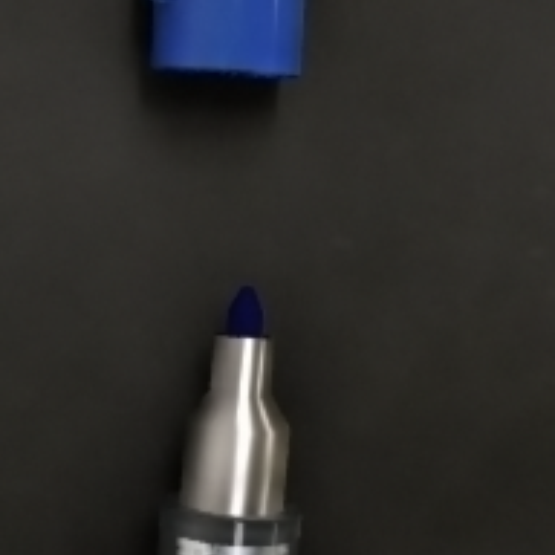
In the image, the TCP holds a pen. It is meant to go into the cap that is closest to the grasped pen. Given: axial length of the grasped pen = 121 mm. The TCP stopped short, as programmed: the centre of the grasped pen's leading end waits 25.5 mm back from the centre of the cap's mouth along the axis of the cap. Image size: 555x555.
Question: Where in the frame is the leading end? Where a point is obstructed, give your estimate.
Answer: [247, 284]
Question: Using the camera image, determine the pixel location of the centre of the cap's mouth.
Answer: [225, 73]
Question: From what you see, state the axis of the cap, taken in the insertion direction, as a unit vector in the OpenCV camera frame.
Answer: [0.04, -0.95, -0.32]
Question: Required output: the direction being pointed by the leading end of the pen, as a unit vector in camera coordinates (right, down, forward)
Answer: [0.05, -0.97, -0.23]
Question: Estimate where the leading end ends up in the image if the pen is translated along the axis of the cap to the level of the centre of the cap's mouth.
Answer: [261, 76]
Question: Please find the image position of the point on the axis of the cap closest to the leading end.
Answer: [213, 283]
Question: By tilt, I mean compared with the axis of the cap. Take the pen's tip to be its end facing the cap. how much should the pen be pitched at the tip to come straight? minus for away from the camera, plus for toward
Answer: +5.8°
